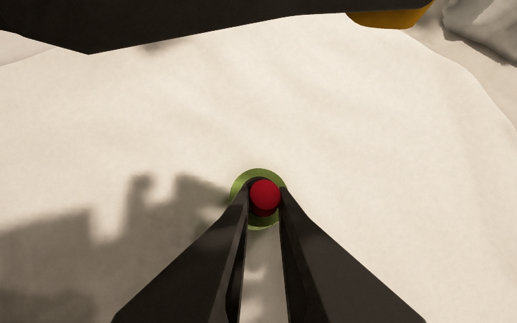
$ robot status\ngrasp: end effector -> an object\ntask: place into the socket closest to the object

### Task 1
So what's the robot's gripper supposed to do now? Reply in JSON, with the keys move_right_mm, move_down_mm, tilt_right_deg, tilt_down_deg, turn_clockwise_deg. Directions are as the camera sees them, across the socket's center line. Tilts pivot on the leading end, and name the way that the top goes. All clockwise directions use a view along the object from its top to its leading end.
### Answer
{"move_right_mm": -1.5, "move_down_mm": -3.5, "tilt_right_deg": 2, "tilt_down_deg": -4, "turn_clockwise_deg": 0}

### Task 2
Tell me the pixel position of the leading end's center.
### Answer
(263, 200)

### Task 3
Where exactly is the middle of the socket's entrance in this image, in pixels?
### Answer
(260, 196)

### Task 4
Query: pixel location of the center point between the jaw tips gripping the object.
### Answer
(263, 194)

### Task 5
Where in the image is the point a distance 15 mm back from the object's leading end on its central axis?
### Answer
(266, 197)

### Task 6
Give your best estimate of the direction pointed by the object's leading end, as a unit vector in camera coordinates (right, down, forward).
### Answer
[-0.08, 0.30, 0.95]

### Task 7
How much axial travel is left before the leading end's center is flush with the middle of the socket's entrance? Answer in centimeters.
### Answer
Hard to tell when looking along the axis: probably 0 to 0.6 cm. A look from the side would settle it.

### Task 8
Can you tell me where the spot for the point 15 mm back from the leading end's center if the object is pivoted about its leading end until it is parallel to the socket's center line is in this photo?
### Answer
(267, 195)

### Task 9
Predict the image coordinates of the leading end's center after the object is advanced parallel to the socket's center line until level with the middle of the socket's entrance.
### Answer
(262, 202)
